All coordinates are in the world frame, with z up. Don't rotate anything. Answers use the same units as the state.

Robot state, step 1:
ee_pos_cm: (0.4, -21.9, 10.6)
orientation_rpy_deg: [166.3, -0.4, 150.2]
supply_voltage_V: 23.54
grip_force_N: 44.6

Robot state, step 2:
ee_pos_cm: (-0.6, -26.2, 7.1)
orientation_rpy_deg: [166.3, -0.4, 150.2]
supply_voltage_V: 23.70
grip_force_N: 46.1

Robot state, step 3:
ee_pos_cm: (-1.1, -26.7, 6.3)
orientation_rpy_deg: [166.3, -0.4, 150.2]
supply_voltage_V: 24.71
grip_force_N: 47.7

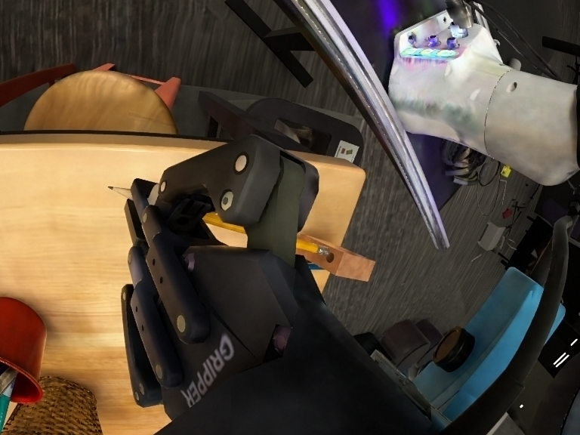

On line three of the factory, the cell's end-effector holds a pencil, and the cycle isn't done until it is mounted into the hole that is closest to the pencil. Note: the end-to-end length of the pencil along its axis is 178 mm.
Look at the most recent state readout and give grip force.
47.7 N
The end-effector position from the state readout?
(-1.1, -26.7, 6.3)
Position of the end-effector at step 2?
(-0.6, -26.2, 7.1)
